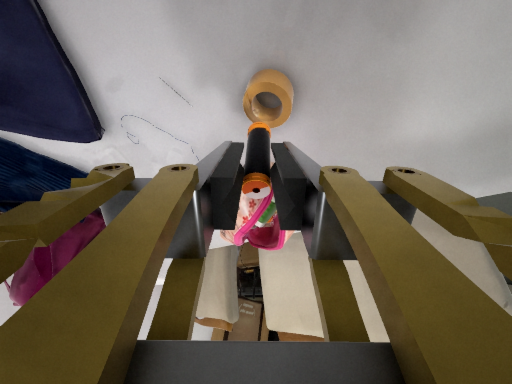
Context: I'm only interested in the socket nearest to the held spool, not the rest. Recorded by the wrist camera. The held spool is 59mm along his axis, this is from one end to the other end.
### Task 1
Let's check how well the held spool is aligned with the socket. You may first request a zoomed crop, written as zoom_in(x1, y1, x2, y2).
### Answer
zoom_in(190, 40, 340, 190)
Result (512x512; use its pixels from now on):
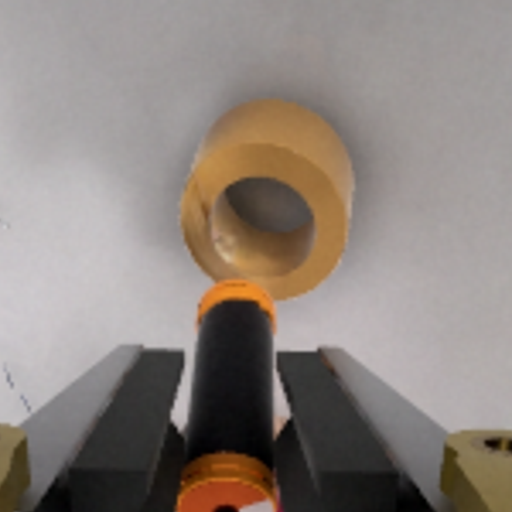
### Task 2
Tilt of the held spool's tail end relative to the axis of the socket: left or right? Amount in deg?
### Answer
Right, 6°
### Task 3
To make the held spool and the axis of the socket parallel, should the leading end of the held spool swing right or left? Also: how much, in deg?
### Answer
Right, 6°
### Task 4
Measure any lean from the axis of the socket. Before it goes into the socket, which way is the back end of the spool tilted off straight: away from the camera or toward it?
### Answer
The back end is tilted 6° toward the camera.
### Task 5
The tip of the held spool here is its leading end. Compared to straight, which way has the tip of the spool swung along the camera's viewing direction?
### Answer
Away from the camera
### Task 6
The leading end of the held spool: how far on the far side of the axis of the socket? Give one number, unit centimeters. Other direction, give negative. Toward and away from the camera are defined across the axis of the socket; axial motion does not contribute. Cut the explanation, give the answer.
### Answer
-0.28
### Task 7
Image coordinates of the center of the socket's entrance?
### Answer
(262, 230)
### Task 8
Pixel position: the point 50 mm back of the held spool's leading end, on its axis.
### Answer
(228, 477)
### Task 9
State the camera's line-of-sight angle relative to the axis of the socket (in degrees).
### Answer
34°
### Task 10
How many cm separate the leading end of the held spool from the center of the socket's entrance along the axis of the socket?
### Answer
3.61 cm
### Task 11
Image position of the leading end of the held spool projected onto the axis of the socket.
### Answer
(240, 323)
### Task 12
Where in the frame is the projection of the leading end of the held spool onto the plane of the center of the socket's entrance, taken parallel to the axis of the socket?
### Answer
(259, 219)
